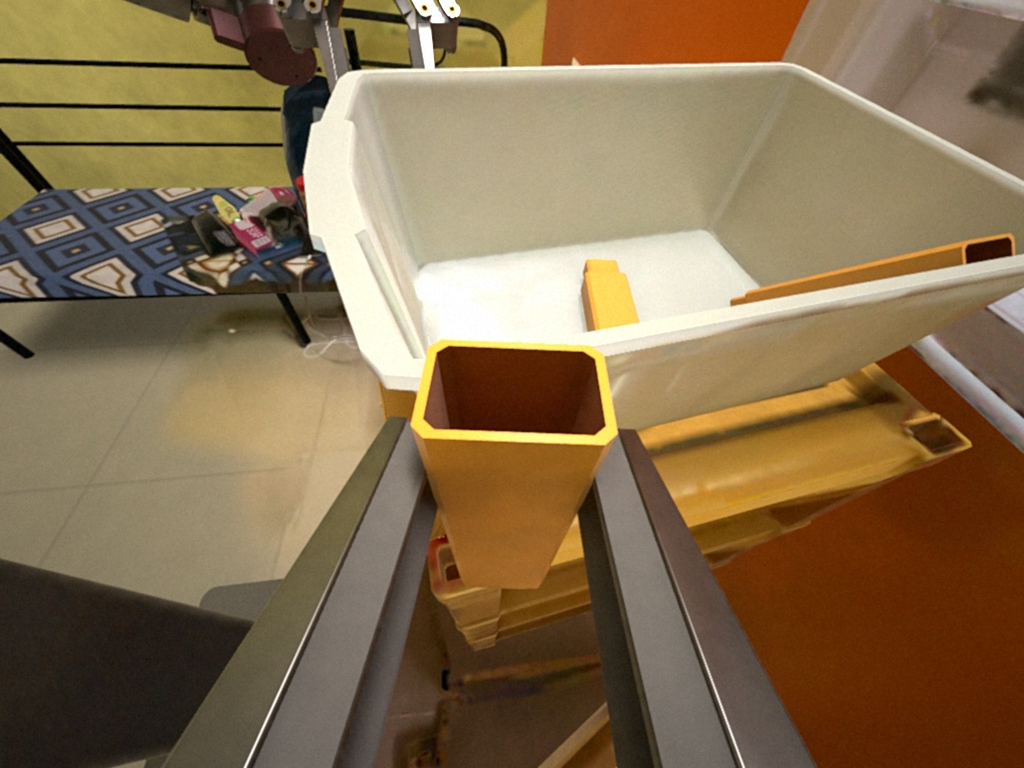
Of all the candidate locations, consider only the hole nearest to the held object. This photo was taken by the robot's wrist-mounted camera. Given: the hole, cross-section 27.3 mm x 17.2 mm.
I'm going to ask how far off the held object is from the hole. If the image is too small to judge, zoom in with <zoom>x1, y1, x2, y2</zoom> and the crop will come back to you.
<zoom>390, 480, 610, 700</zoom>
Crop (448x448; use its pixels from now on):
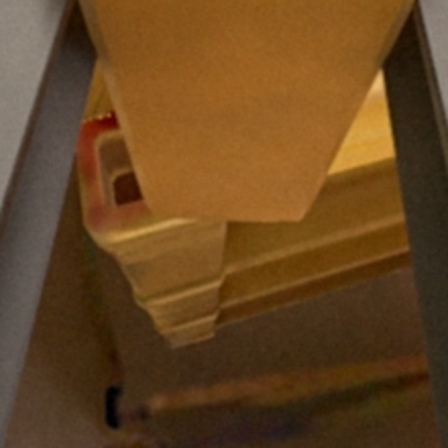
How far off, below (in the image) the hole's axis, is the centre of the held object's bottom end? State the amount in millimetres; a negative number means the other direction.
5.7
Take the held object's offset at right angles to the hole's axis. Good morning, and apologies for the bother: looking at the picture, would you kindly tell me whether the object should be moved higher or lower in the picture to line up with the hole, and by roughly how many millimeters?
Higher, by 5.7 mm
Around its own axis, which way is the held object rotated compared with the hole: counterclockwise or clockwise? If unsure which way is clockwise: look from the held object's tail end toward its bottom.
Clockwise
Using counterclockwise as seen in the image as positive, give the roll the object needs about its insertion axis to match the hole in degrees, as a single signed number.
16
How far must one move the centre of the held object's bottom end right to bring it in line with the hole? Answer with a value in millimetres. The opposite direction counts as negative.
-17.4
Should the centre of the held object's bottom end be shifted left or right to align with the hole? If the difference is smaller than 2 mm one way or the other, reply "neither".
Left
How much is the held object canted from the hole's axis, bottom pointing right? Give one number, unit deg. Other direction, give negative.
1
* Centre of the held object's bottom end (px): (227, 181)
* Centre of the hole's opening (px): (155, 156)
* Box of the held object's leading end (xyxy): [168, 143, 283, 222]
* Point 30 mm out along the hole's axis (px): (147, 119)
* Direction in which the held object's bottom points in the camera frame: [-0.04, 0.62, 0.78]
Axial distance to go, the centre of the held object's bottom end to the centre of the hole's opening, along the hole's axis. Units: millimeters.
Unclear from nearly end-on: roughly 0 to 19 mm. A side view would settle it.
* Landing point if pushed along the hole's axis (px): (227, 183)
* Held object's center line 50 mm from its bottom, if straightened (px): (235, 118)
